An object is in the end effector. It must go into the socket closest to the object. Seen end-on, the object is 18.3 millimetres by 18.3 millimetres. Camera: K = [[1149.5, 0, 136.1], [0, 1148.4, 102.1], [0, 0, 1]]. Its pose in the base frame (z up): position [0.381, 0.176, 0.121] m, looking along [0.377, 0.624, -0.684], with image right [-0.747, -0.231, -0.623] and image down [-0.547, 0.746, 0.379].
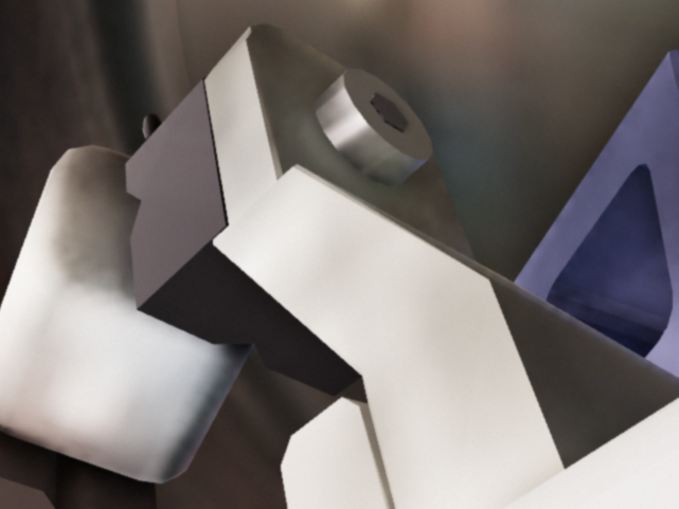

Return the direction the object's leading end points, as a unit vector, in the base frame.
[-0.87, 0.07, -0.49]

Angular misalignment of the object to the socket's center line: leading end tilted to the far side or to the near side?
Far side

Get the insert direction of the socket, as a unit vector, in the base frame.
[-0.90, 0.00, -0.44]

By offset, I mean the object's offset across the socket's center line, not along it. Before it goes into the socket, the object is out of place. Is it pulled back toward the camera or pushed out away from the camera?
Pulled back

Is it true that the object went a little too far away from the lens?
No

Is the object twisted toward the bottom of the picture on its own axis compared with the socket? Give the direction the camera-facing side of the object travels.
No

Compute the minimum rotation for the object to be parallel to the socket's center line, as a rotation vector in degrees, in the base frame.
[-2, 3, 3]

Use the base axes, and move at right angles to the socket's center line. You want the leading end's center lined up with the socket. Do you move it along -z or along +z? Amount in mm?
8.8 mm -z
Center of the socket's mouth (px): [600, 307]
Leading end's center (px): [230, 348]
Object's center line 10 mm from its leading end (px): [112, 306]
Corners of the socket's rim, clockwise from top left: [646, 150], [677, 318], [552, 468], [542, 298]
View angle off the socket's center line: 69°
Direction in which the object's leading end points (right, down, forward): [0.94, 0.34, 0.05]
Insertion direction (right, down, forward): [0.94, 0.33, -0.04]
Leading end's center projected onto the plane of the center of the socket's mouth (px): [559, 463]
